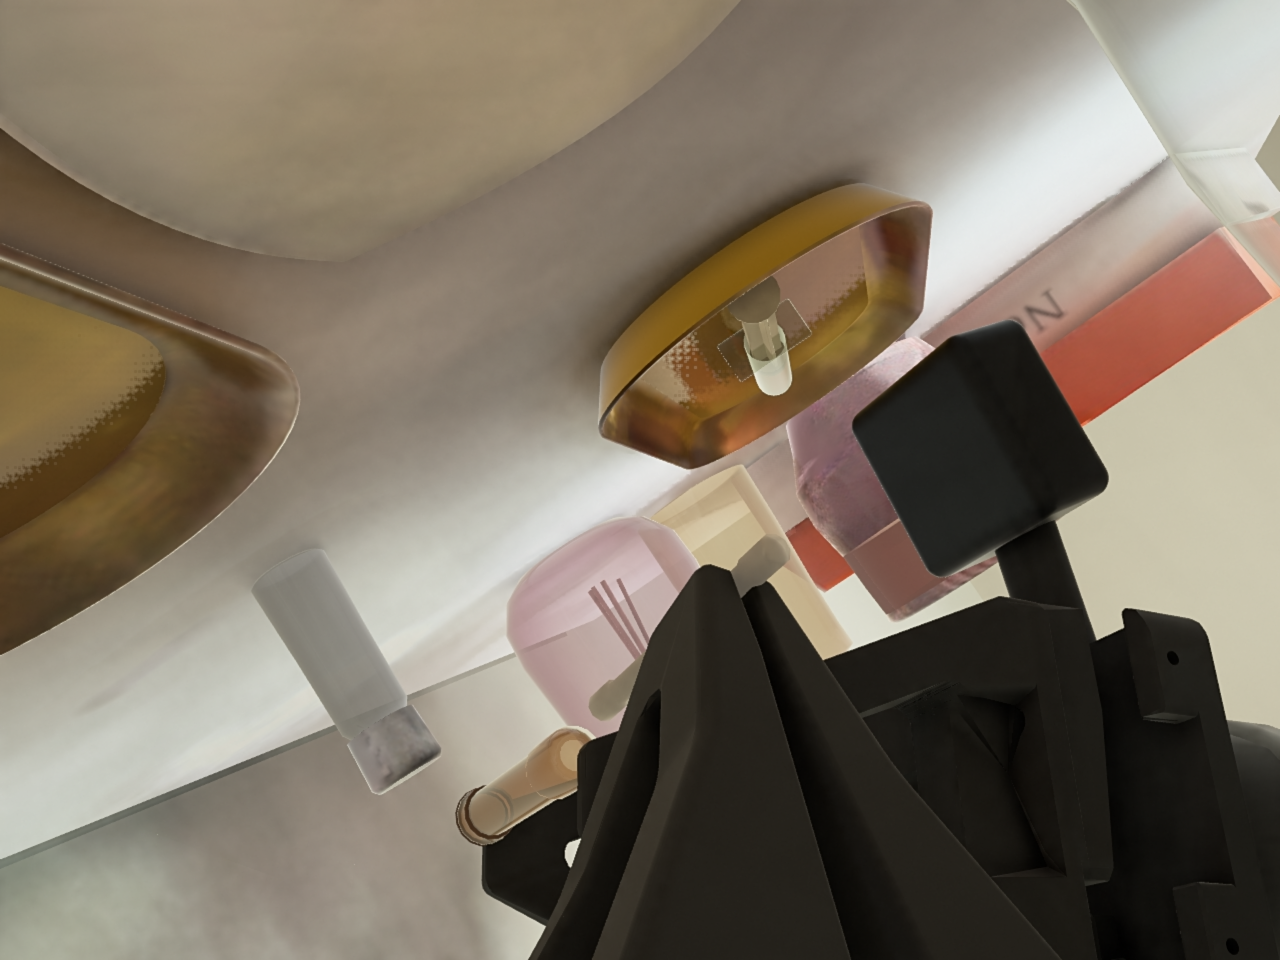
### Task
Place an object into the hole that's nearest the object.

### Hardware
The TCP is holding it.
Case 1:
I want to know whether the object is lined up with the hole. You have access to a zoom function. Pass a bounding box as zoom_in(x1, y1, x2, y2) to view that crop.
zoom_in(450, 610, 680, 840)
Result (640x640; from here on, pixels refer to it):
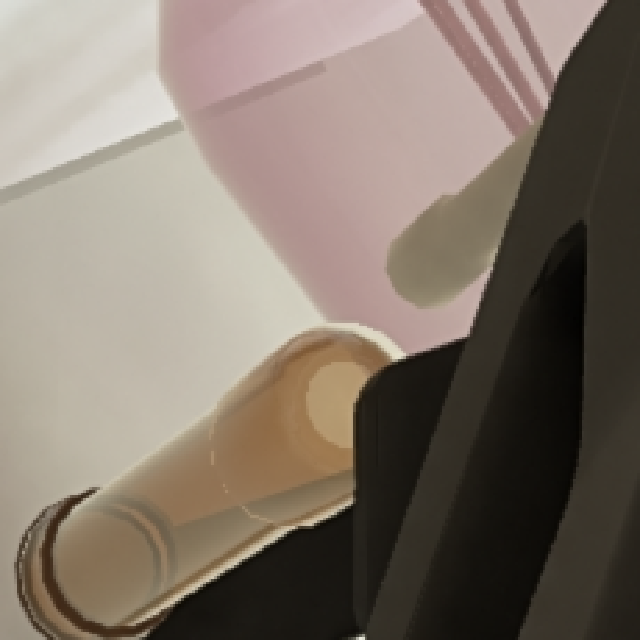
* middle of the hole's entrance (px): x=346, y=405
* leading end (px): x=424, y=269
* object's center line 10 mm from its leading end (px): x=502, y=197
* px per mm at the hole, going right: 17.7
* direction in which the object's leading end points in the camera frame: [-0.38, 0.46, 0.80]
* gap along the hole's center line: 25 mm
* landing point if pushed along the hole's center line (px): x=259, y=418
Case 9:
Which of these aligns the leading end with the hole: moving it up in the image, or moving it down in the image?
up
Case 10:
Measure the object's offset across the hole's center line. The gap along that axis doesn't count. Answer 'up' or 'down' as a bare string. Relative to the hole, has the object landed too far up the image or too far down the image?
down
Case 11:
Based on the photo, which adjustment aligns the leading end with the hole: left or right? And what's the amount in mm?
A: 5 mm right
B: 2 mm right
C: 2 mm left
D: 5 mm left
A
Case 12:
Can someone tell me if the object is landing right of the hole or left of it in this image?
It's landing left of it.
